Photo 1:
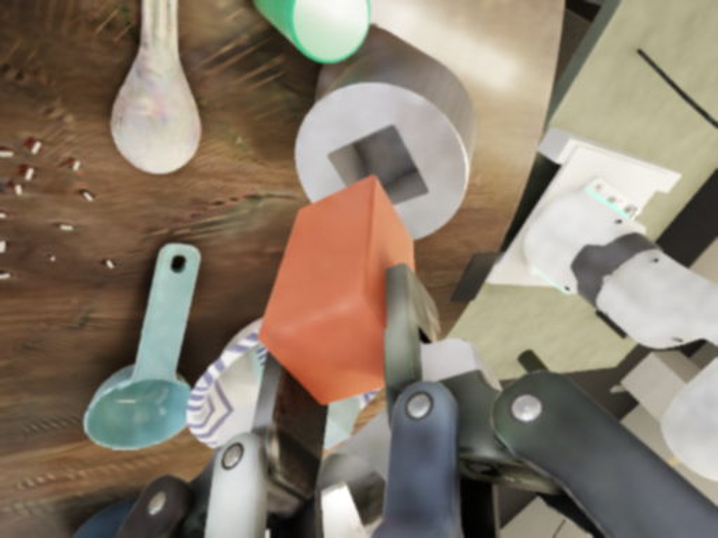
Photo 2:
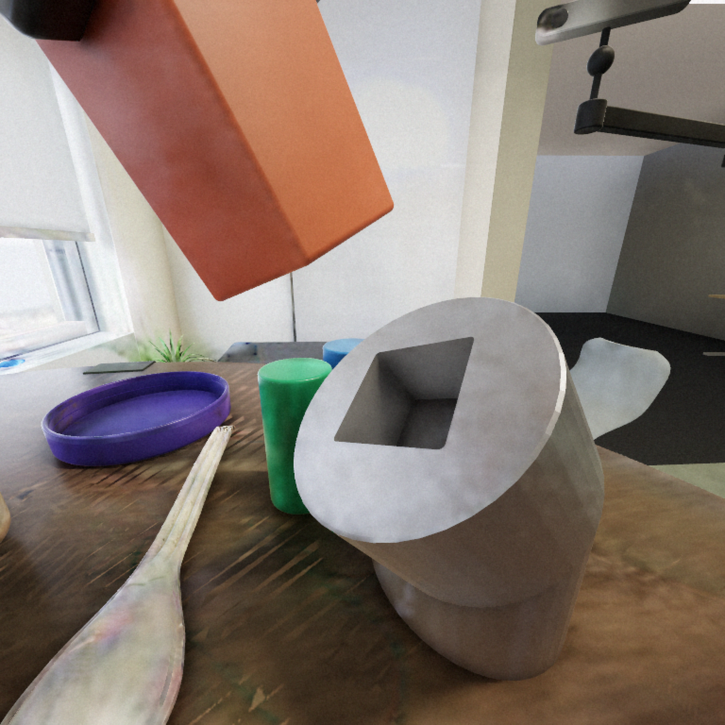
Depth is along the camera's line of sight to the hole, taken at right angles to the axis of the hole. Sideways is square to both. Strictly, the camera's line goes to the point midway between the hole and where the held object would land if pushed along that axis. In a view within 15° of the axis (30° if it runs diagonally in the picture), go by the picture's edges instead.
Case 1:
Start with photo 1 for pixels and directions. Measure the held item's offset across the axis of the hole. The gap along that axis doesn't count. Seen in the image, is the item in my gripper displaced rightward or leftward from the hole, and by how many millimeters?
Rightward, 1.0 mm
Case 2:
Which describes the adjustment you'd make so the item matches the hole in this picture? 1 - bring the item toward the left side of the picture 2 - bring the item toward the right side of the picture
1
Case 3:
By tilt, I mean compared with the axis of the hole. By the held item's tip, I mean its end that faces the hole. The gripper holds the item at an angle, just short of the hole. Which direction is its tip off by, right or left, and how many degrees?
Left, 9 degrees
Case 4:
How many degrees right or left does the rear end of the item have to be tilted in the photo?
9° left.
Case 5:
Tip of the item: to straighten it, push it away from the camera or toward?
Toward
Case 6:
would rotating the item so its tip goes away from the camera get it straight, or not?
no
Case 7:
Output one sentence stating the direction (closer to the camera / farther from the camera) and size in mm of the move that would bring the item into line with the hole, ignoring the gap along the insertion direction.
Move it 2.8 mm farther from the camera.
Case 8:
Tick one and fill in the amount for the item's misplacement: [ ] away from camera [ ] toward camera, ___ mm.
Toward camera, 2.8 mm
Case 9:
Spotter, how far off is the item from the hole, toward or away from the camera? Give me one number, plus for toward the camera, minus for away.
+2.8 mm
